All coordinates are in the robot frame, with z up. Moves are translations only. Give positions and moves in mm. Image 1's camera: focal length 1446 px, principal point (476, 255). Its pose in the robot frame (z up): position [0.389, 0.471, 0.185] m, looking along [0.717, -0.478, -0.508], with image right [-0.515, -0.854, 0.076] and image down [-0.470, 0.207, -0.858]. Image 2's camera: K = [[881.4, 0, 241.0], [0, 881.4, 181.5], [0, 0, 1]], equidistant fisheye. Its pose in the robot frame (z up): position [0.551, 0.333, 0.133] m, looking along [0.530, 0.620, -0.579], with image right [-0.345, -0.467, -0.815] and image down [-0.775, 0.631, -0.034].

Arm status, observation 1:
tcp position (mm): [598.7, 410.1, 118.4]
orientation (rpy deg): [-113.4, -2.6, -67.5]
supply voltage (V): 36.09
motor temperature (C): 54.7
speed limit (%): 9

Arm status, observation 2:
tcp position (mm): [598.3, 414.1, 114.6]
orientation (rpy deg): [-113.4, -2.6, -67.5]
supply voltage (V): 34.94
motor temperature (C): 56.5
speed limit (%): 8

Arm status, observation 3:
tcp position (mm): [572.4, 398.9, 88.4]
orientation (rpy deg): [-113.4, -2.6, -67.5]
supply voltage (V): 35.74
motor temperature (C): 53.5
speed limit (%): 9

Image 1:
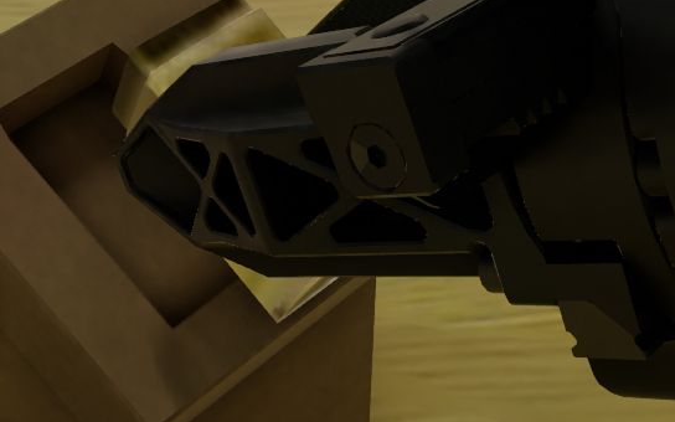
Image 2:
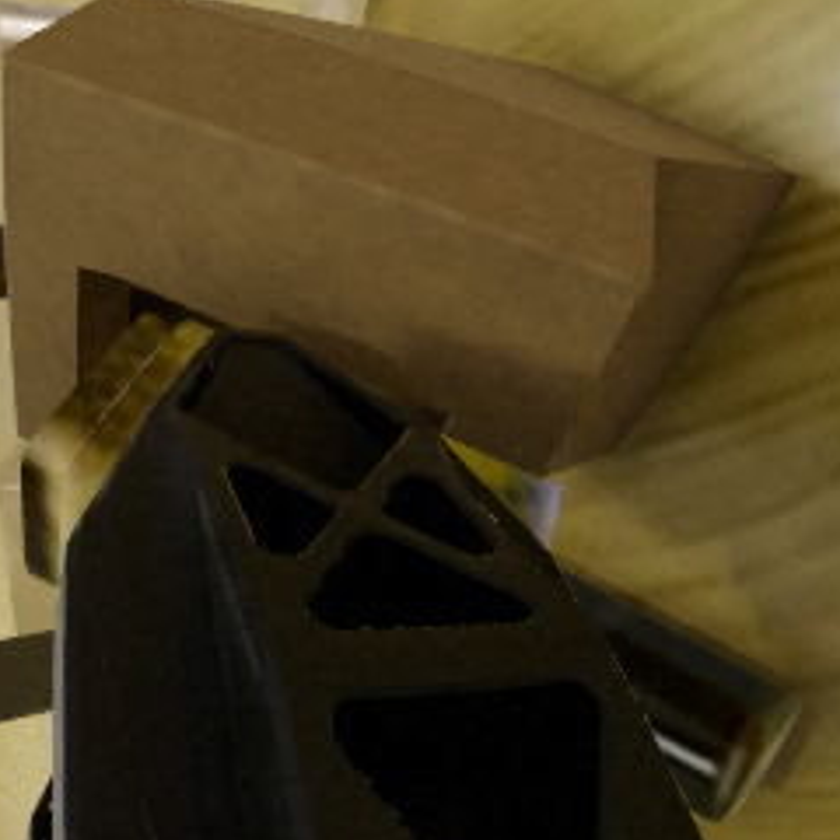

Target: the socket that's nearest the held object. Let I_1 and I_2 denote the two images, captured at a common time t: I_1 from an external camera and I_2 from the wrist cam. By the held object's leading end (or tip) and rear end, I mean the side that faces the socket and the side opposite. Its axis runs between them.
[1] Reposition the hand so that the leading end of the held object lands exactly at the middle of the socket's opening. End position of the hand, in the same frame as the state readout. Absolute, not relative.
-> [583.6, 410.9, 86.3]

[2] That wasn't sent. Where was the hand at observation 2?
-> [598.3, 414.1, 114.6]
